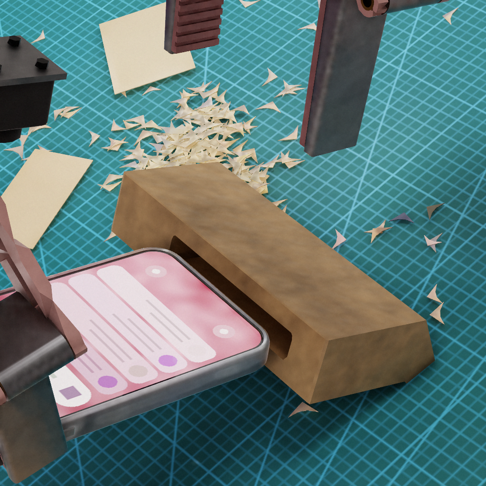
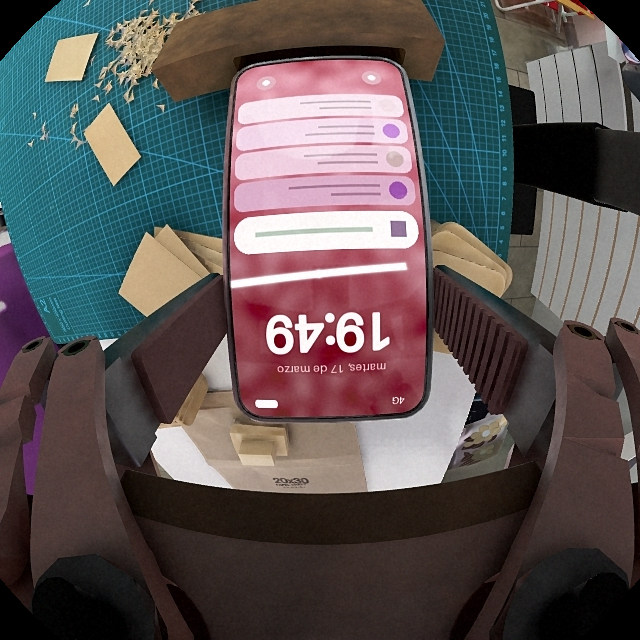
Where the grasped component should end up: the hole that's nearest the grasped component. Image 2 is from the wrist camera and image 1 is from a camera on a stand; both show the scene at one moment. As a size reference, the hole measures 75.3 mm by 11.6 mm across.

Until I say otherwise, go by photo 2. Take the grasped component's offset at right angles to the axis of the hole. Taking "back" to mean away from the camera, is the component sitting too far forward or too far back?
too far back
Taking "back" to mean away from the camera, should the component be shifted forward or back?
forward
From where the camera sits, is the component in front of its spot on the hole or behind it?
behind
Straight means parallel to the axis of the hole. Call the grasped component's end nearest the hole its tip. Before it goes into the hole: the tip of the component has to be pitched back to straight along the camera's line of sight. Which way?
Away from the lens
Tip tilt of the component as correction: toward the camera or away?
As correction, the tip should be tilted 8° away from the camera.
